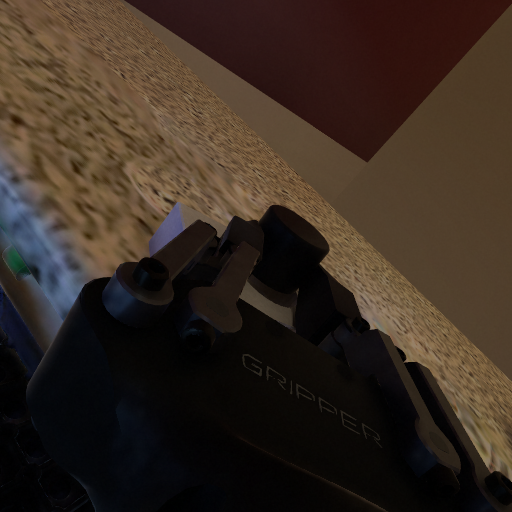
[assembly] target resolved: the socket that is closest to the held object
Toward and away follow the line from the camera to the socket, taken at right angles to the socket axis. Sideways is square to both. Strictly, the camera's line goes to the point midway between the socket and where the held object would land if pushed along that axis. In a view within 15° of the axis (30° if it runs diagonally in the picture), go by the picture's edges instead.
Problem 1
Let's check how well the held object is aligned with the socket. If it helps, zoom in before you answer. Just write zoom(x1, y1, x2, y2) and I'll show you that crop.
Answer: zoom(180, 190, 330, 340)
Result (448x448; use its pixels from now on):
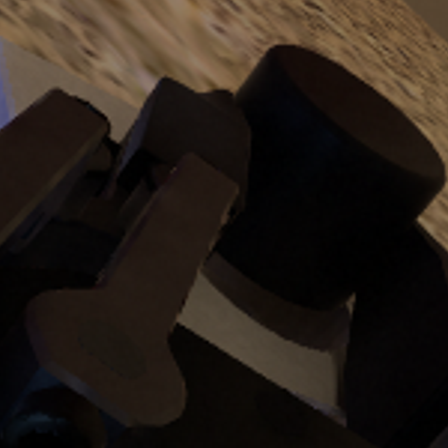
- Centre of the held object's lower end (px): [262, 235]
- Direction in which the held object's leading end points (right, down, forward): [-0.56, 0.74, 0.37]
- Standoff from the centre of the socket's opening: 2 mm
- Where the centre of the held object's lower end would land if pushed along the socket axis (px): [253, 246]

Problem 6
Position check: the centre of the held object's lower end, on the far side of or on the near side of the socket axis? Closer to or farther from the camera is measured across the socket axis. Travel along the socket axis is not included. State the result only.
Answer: Far side

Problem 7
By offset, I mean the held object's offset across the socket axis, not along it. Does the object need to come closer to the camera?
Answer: Yes.

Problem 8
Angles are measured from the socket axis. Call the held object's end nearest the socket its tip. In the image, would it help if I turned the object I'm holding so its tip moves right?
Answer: No

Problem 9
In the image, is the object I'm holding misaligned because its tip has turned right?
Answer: Yes
